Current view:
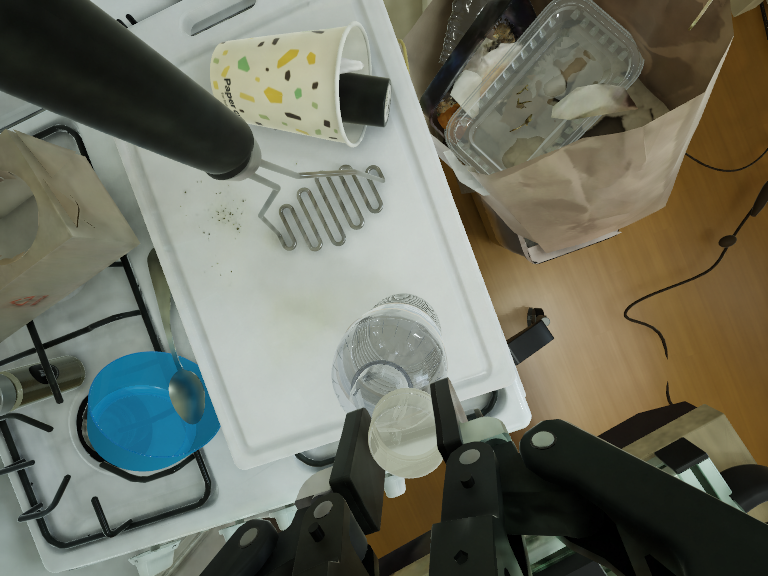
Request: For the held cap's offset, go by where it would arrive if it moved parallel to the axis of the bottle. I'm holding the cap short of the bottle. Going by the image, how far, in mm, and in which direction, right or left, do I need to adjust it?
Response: 14 mm, left
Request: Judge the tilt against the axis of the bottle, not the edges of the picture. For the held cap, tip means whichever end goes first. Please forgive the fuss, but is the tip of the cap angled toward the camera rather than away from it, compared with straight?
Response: Yes
